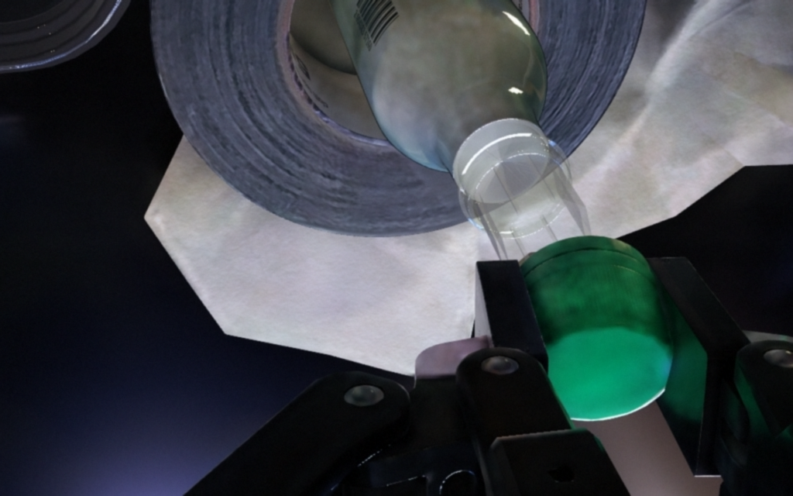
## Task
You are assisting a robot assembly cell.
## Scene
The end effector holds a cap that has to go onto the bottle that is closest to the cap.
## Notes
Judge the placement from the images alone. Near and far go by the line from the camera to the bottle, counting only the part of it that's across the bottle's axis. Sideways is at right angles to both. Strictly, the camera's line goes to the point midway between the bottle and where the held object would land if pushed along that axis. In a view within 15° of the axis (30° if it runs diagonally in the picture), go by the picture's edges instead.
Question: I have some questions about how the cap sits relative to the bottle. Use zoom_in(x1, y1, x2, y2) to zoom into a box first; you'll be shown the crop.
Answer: zoom_in(290, 40, 690, 440)
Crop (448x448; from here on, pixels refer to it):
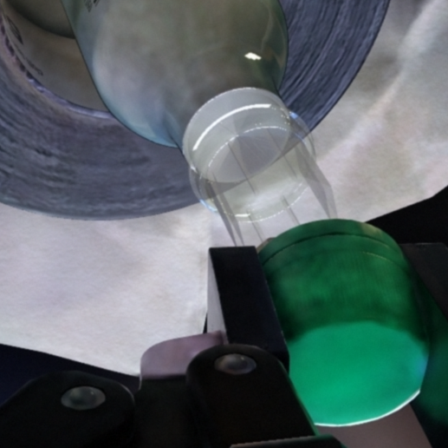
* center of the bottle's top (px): [285, 222]
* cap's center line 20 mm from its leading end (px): [346, 372]
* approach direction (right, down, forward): [-0.21, -0.61, 0.77]
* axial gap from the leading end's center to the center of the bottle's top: 24.6 mm
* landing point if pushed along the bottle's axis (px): [275, 189]
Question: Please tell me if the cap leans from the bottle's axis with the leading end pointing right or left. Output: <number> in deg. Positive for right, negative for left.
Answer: 12.3
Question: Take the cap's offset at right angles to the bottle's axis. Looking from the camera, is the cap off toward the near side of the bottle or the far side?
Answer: Near side
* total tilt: 12.5 degrees
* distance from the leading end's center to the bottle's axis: 8.4 mm
